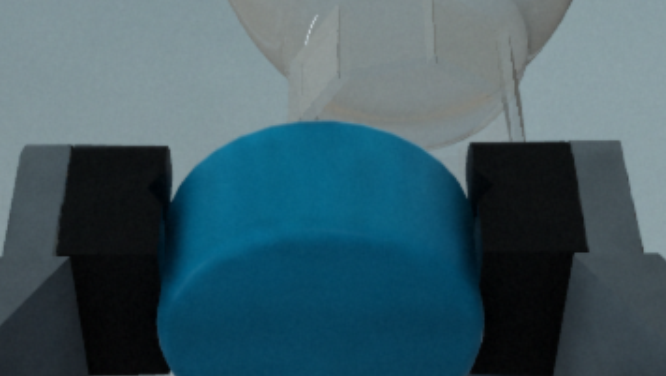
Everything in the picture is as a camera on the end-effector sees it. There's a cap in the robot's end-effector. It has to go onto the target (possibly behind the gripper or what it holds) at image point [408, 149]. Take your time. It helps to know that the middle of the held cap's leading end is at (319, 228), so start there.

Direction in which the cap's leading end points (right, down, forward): [0.04, -0.74, 0.67]
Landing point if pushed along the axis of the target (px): (320, 147)
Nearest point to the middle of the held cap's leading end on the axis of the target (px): (411, 231)
